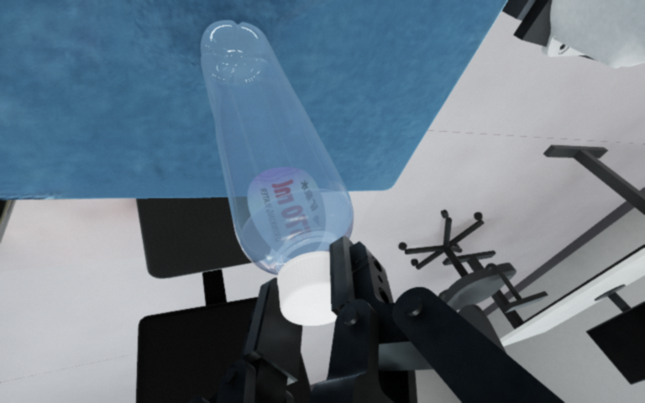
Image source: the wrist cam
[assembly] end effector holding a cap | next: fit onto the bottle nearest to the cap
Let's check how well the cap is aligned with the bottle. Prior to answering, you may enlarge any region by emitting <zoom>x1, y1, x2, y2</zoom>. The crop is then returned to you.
<zoom>250, 210, 380, 340</zoom>
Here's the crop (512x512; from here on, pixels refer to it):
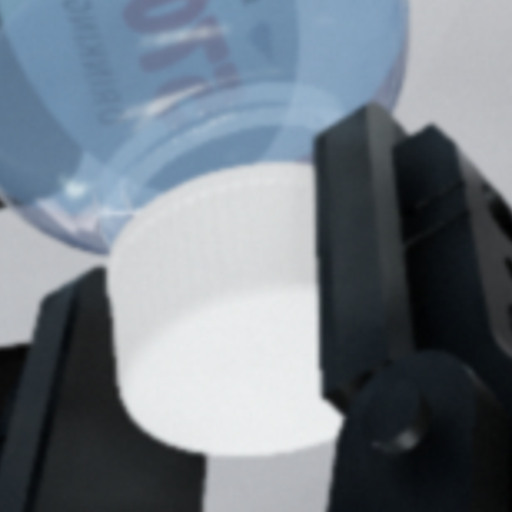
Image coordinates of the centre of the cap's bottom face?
(255, 259)
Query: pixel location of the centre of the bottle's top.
(236, 194)
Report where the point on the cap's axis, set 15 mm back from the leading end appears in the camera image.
(275, 381)
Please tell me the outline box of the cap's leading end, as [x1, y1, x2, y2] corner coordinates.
[106, 161, 398, 343]
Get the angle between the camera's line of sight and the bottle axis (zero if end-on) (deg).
61°
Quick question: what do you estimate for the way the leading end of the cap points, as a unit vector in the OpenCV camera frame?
[-0.16, -0.65, 0.75]
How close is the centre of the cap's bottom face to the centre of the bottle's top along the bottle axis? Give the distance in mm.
9 mm
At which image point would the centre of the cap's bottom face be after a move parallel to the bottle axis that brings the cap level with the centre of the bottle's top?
(229, 188)
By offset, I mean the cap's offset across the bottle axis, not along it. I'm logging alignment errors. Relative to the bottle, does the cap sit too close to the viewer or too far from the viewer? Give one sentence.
It sits too close to the viewer.
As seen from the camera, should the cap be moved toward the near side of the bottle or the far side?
far
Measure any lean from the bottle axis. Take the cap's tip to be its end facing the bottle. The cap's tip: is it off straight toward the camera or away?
Away, by 10°.
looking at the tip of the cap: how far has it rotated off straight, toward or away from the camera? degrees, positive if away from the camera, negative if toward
+10°
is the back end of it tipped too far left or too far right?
left
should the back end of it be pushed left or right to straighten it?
right
